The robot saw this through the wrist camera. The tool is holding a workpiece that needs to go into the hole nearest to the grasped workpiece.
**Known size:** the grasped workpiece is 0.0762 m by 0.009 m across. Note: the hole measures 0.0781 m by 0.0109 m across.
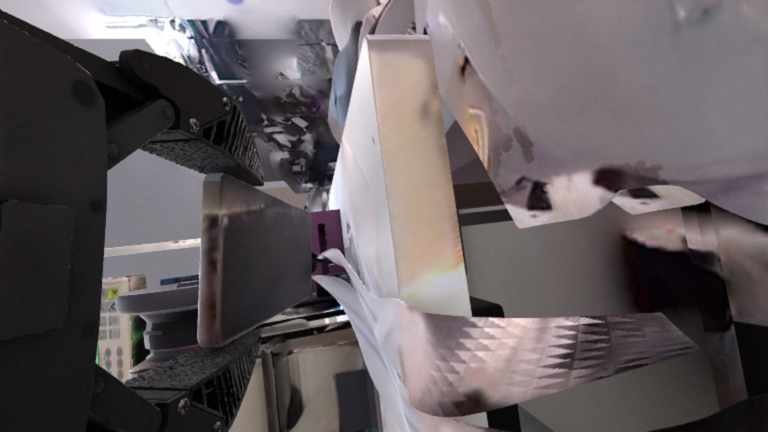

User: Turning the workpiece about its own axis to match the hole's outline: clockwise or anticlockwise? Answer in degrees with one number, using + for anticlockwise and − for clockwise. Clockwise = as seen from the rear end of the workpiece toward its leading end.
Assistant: 6.0
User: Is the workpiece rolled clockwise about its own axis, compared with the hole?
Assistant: Yes
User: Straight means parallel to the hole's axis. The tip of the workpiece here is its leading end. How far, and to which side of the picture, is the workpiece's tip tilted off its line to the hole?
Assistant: 12.6° to the right
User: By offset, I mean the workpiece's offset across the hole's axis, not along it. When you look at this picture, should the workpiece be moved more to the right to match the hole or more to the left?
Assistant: right
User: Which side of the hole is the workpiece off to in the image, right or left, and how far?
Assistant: Left, 19.1 mm
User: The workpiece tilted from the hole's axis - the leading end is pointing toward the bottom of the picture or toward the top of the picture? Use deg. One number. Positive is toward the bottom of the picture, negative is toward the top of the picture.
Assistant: -0.6
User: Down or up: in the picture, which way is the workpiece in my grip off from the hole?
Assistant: down
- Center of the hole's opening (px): x=323, y=249
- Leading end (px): x=307, y=254
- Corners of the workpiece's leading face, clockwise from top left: x=302, y=215, x=312, y=215, x=311, y=294, x=302, y=294
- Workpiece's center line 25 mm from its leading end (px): x=299, y=254
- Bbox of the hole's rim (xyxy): [317, 222, 330, 276]
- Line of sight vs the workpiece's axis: 13.9 deg
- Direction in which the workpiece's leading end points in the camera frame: [0.03, 0.10, 0.99]
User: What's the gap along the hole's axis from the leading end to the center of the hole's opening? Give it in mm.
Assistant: Can't tell exactly when looking along the axis: about 180 to 233 mm. A side view would settle it.
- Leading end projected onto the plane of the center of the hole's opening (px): x=310, y=254
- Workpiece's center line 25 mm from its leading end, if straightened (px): x=306, y=254
